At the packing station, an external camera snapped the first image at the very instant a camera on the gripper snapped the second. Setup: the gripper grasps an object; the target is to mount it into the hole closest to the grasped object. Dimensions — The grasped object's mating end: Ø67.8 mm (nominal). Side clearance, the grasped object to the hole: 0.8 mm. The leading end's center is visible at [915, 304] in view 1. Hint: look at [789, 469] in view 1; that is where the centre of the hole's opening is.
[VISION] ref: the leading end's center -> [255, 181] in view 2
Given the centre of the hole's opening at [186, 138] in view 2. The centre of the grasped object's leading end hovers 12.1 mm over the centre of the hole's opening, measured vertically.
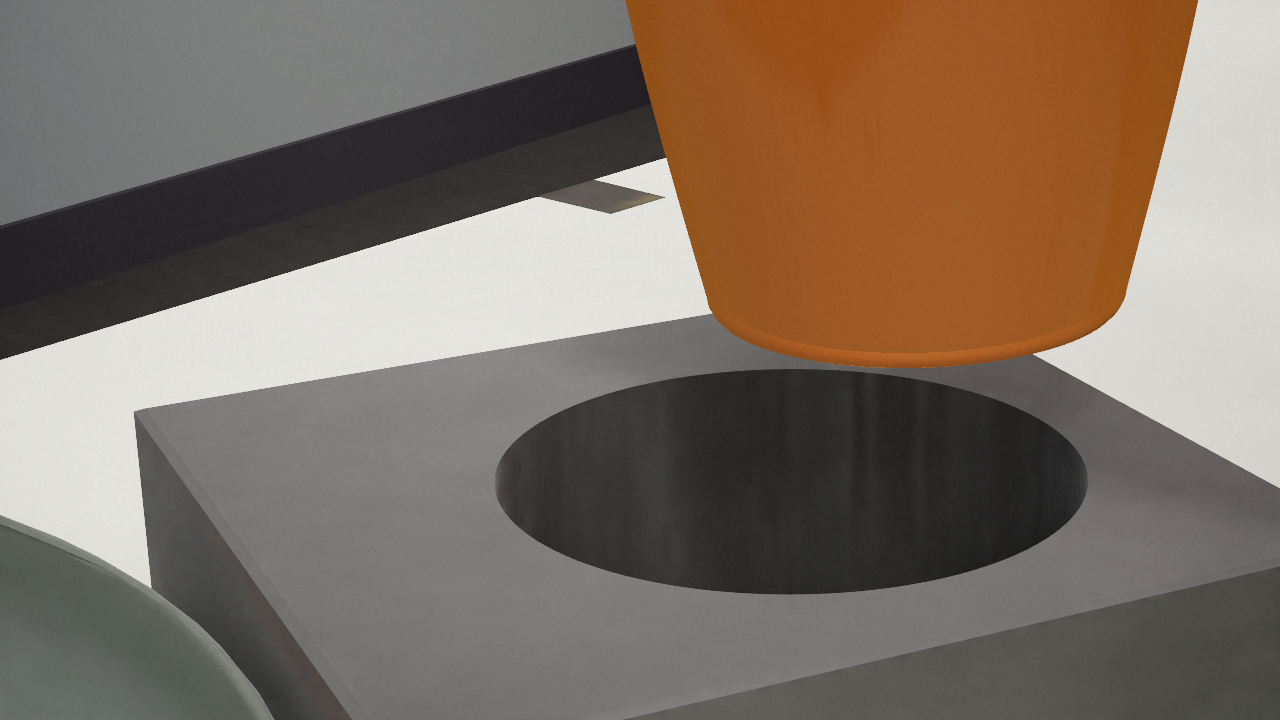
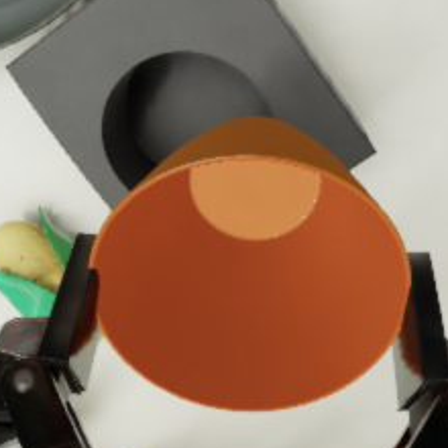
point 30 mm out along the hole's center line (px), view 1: [788, 224]
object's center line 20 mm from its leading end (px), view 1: [912, 148]
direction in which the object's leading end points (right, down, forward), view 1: [0.05, 0.94, 0.33]
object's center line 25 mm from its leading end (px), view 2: [253, 209]
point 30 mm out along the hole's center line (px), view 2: [174, 168]
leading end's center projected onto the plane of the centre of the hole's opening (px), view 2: [255, 168]
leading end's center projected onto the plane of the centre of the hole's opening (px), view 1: [913, 394]
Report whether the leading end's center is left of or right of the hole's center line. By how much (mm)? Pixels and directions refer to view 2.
28.7 mm right
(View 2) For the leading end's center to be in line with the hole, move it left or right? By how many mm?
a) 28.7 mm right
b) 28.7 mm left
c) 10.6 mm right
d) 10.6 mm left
b
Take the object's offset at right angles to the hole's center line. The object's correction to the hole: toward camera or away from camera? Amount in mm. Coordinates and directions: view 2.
Toward camera, 6.4 mm.
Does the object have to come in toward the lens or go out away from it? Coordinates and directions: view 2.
in
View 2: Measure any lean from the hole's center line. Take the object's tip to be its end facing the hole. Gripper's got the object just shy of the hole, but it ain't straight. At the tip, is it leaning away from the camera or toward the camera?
Away
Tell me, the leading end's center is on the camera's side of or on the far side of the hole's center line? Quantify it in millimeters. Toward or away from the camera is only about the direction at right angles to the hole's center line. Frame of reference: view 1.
25.2 mm to the far side
